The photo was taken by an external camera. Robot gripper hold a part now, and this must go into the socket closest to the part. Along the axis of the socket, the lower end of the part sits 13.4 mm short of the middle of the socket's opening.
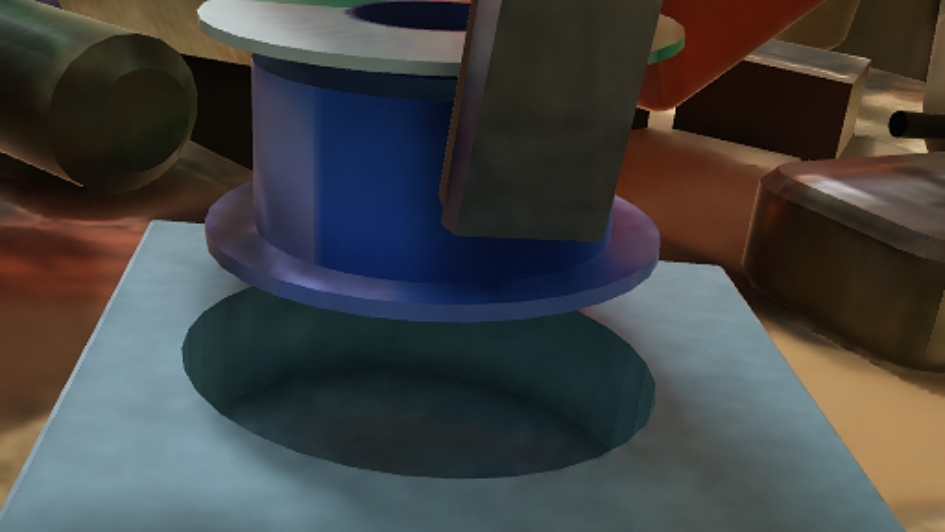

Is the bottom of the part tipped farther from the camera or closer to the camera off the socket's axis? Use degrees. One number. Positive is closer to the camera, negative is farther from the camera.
0
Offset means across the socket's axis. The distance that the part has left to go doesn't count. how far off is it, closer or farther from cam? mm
farther, 7.6 mm
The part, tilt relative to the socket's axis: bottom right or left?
right
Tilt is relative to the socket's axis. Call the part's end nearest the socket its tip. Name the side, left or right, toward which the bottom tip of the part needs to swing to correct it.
left
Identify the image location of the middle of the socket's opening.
(421, 356)
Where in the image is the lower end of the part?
(432, 234)
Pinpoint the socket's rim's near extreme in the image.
(408, 476)
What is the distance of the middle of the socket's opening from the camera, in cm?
15.3 cm
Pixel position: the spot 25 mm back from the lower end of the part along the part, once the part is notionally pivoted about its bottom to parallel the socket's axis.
(453, 34)
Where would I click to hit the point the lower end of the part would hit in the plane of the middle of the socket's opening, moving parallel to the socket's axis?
(422, 331)
